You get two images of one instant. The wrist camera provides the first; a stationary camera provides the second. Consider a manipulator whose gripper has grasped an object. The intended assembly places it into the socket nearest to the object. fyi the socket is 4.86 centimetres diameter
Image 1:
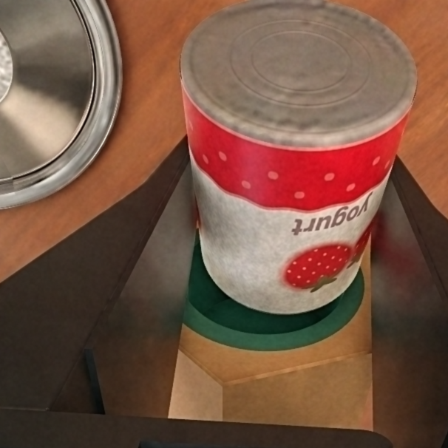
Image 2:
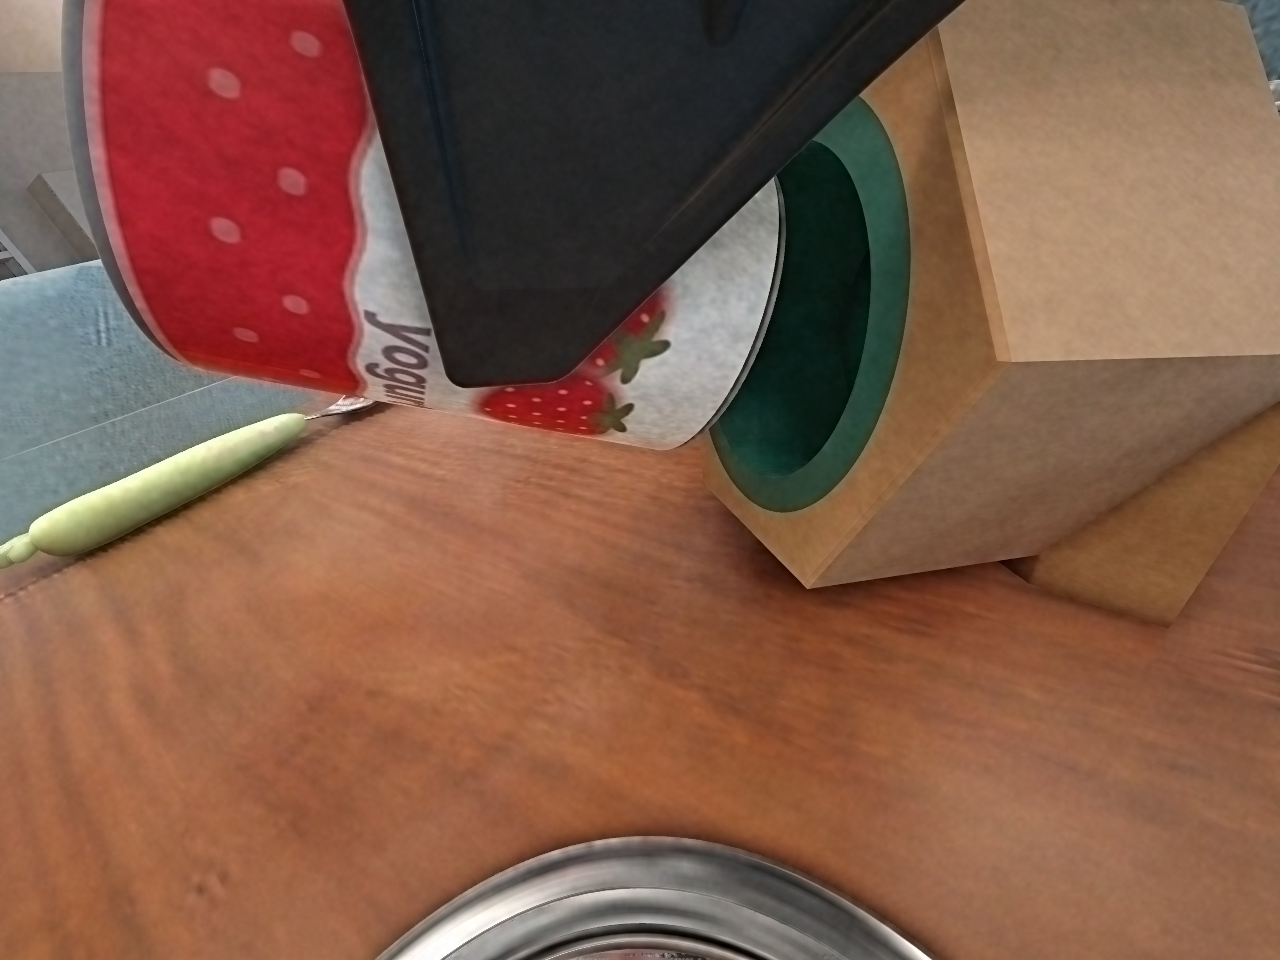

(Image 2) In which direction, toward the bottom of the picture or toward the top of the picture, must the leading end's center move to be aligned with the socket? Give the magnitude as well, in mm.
Down, 2 mm
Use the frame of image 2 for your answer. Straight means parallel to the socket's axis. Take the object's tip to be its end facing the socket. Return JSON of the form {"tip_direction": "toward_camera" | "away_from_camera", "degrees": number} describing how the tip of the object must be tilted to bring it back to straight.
{"tip_direction": "toward_camera", "degrees": 7}
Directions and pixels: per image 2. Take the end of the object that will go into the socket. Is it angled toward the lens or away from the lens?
Away from the lens
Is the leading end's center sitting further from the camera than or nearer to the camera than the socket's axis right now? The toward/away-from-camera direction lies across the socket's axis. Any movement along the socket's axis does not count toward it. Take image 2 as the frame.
Further
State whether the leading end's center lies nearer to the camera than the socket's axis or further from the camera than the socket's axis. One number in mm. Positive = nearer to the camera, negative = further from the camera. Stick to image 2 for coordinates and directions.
-4
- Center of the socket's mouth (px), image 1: (264, 272)
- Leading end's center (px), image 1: (282, 245)
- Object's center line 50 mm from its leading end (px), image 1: (295, 105)
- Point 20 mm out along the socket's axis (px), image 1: (267, 217)
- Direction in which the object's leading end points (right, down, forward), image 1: [-0.07, 0.59, 0.80]
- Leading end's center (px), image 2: (691, 313)
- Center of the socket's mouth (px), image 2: (763, 325)
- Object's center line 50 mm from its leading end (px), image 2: (328, 197)
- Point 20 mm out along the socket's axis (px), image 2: (642, 326)
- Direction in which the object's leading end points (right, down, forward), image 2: [0.91, 0.13, 0.40]
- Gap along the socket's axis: 11 mm
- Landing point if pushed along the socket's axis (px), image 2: (752, 313)
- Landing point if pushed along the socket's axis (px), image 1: (279, 273)
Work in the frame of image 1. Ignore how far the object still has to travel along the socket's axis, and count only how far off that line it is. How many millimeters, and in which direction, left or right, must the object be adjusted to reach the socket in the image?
5 mm, left
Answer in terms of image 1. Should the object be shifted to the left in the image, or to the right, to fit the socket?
It should be shifted to the left.
